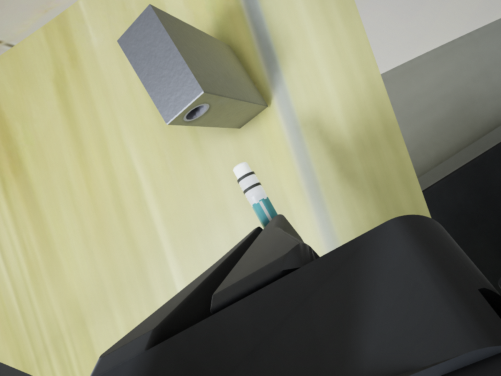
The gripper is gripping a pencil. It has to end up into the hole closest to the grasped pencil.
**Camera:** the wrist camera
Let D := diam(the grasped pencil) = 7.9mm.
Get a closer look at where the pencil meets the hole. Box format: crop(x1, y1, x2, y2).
crop(100, 70, 310, 280)
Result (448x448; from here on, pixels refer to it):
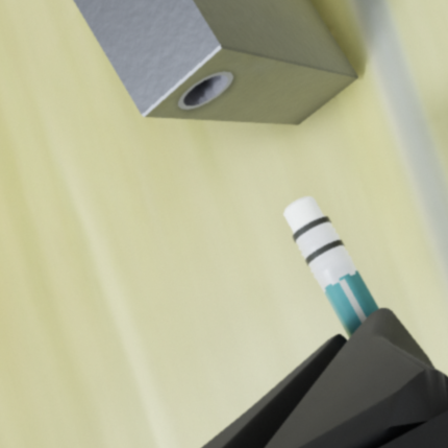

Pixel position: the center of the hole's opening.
x=205, y=90

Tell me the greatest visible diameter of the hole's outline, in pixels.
51 px

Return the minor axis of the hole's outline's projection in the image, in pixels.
18 px

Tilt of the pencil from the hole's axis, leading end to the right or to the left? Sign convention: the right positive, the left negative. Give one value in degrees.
2.2

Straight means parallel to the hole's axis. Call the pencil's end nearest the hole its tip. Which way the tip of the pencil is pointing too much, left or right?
It points too much to the right.

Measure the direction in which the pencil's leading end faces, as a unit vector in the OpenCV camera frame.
[-0.48, -0.86, 0.18]

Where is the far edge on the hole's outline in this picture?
x=210, y=98

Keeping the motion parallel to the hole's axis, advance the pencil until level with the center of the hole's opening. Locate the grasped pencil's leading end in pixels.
x=218, y=74

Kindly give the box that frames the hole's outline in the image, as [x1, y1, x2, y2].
[183, 75, 228, 105]

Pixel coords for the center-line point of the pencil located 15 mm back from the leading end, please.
x=335, y=271

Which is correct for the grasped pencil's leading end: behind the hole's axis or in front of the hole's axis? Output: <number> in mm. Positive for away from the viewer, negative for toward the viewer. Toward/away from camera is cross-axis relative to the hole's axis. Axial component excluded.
-3.8

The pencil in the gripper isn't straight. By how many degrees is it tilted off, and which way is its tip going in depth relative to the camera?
4.4°, tip away from the camera

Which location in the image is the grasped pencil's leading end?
x=297, y=203

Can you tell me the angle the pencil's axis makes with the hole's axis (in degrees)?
4.9°
